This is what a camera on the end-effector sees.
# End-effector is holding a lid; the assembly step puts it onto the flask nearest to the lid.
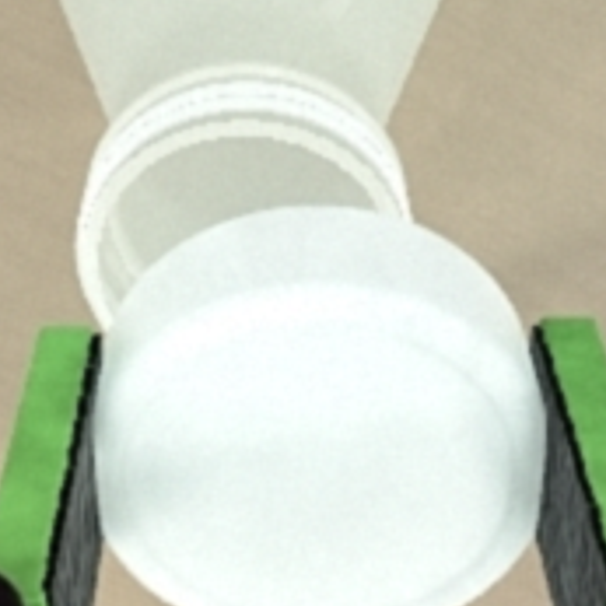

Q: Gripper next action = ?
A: Move the lid 8.4 mm left and 5.7 mm to the near side. Then push it straight on.
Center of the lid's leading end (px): [313, 383]
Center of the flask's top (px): [247, 269]
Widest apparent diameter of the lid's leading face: 428 px
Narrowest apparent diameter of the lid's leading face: 338 px
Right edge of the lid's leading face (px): [528, 380]
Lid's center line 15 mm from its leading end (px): [317, 465]
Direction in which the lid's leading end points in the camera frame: [0.02, -0.46, 0.89]
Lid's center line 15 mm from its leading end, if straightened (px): [318, 462]
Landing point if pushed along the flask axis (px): [308, 301]
